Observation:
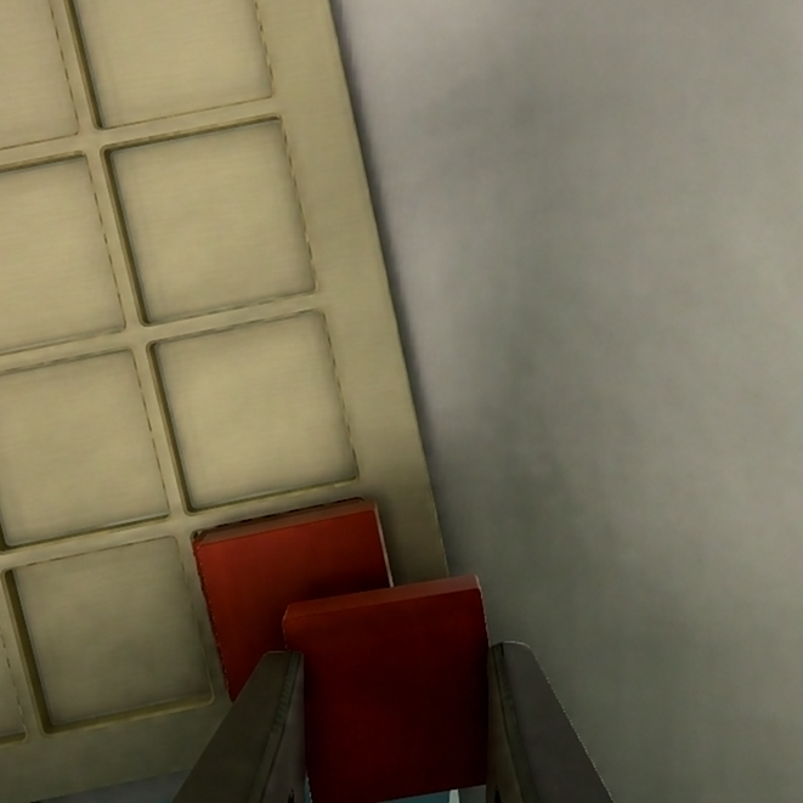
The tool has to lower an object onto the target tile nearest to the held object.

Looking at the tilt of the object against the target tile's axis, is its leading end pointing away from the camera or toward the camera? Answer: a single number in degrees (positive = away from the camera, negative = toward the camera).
1
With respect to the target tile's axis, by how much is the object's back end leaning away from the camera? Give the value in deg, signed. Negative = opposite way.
-1
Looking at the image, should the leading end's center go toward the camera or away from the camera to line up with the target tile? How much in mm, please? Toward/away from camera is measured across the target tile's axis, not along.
toward, 4.5 mm
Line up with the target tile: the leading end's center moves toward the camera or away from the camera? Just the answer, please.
toward
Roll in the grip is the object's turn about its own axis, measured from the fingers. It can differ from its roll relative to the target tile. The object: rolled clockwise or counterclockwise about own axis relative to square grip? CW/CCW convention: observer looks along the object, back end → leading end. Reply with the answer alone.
counterclockwise
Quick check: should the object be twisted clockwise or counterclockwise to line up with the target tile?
counterclockwise
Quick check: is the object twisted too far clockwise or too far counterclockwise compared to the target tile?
clockwise
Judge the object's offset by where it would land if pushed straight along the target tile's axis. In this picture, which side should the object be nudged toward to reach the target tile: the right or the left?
It should be nudged toward the left.
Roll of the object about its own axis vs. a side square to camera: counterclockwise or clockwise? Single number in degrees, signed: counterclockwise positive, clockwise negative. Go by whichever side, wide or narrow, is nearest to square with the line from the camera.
10
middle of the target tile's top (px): x=304, y=614
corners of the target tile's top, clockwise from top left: x=194, y=545, x=375, y=508, x=411, y=681, x=234, y=719
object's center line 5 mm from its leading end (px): x=396, y=700
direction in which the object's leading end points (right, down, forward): [-0.02, -0.04, 1.00]
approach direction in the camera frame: [-0.03, -0.06, 1.00]
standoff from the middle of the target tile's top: 6.5 mm
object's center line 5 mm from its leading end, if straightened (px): x=397, y=700
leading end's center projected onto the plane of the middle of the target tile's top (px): x=396, y=656
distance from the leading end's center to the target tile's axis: 14.3 mm
